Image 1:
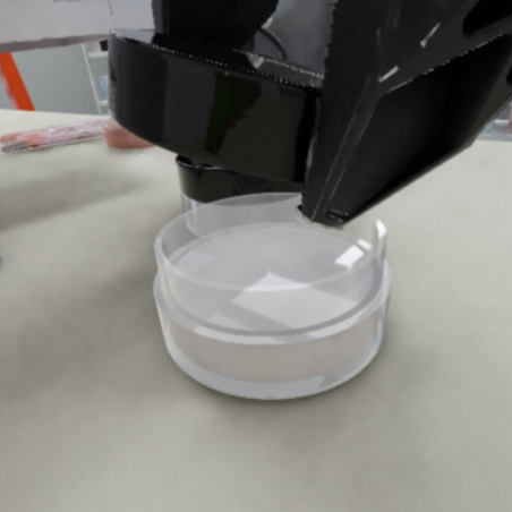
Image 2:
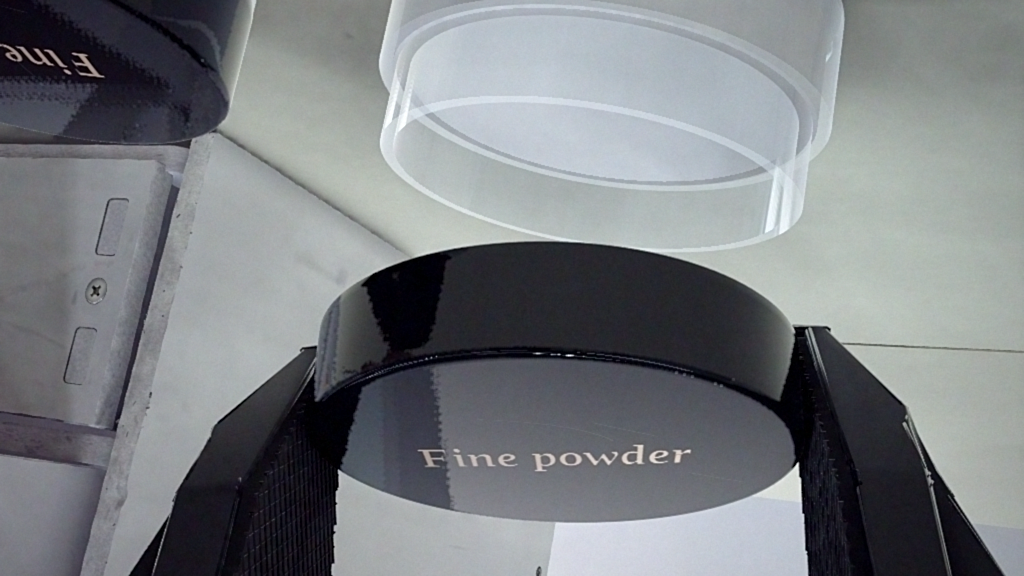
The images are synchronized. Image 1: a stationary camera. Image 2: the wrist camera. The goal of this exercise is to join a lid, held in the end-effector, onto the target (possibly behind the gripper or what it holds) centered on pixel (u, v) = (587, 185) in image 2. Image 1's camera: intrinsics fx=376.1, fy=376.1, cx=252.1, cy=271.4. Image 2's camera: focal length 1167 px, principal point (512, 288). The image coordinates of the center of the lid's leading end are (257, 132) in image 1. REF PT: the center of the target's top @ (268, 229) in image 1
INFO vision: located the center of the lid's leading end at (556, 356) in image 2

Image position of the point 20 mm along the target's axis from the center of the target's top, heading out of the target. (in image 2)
(558, 356)
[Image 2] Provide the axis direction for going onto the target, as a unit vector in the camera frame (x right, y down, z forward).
[0.18, -0.96, 0.23]
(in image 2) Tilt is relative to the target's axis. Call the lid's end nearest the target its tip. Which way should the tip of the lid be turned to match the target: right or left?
Right
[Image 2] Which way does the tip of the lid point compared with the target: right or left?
Left
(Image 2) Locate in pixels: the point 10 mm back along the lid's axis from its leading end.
(553, 441)
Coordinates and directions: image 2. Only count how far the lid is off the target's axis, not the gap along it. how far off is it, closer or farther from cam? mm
farther, 1.1 mm
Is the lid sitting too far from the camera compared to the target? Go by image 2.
Yes
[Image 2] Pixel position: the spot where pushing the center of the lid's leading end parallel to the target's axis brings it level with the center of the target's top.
(585, 188)
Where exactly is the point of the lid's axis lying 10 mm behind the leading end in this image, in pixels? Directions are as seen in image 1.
(269, 73)
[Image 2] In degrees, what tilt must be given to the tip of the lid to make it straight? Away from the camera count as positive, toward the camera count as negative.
-13.7°
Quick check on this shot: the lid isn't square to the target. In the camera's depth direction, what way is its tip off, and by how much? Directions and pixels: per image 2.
Away from the camera, 13.7°
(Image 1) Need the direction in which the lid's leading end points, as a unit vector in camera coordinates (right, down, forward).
[-0.20, 0.83, 0.52]
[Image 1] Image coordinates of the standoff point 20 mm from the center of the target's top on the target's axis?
(263, 130)
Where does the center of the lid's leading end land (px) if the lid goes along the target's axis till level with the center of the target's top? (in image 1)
(263, 229)
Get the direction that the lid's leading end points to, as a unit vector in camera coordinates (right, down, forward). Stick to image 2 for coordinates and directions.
[0.05, -0.89, 0.46]
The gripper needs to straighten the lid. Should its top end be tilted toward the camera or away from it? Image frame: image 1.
away
